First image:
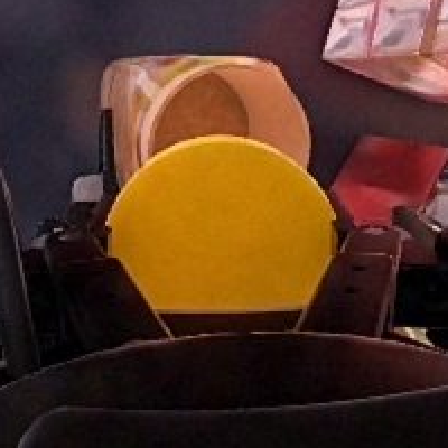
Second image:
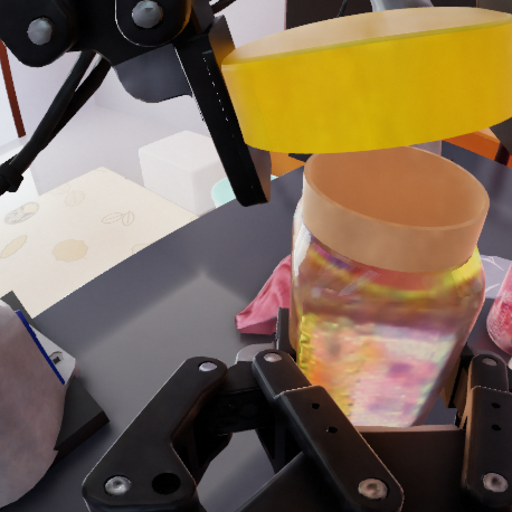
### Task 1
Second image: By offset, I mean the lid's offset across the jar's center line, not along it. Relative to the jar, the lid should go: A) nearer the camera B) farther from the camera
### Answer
B
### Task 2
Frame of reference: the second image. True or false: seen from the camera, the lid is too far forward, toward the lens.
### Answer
True
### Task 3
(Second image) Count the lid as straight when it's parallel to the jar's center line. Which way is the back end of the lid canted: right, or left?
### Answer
It's canted left.
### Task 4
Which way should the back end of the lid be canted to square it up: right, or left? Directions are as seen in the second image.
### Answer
It should be canted right.
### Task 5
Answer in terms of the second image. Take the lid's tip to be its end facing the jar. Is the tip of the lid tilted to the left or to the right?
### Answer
The tip is tilted to the right.
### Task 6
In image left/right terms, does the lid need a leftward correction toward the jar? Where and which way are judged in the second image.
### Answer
No
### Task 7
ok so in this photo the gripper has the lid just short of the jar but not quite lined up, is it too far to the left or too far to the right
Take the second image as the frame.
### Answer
too far to the left
